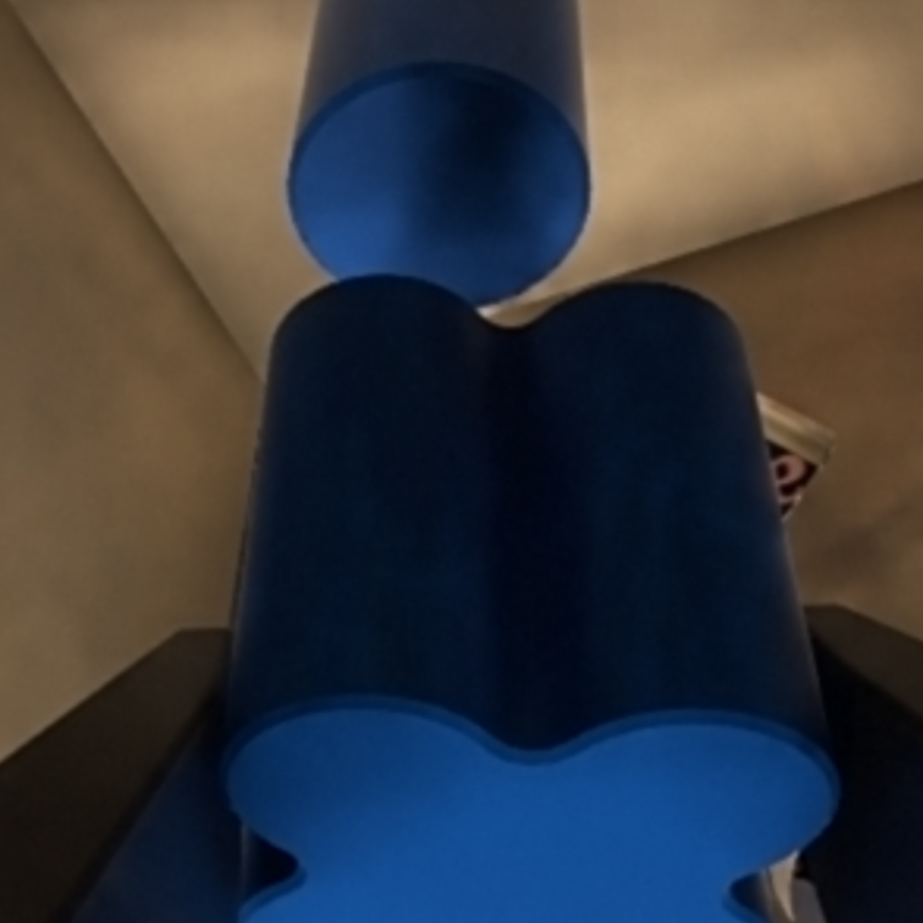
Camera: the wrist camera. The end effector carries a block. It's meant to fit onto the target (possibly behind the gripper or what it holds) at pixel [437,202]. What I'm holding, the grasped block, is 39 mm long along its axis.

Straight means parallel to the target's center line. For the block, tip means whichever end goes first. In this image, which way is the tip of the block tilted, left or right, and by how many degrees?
Left, 2 degrees
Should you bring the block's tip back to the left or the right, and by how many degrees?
The right, 2°
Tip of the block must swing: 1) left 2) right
2
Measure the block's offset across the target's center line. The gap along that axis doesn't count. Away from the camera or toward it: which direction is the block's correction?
Toward the camera.
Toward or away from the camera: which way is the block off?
Away from the camera
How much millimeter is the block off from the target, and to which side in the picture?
6 mm to the right
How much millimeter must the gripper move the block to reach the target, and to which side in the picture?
6 mm to the left
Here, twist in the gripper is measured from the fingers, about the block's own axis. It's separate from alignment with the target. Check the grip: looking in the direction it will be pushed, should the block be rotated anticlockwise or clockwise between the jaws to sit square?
It should be rotated anticlockwise between the jaws.
